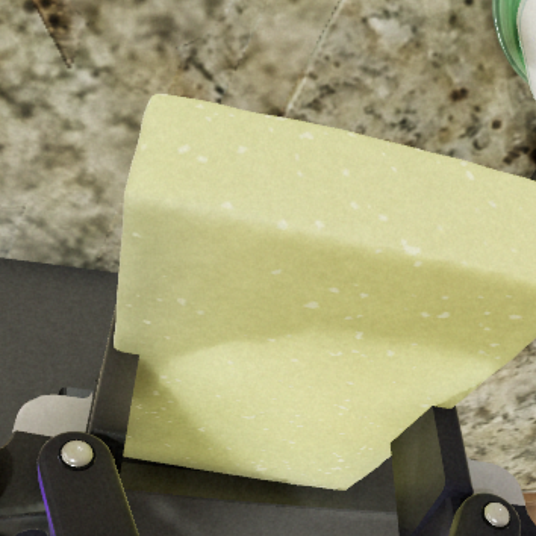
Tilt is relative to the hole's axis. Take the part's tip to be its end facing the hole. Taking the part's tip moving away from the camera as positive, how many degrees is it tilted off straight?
20.6°

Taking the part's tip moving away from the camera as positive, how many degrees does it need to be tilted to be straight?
-20.6°

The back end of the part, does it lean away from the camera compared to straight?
No

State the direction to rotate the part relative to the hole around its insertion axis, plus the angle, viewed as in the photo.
counterclockwise, 3.9°

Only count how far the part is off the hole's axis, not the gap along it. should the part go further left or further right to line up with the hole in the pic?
further left
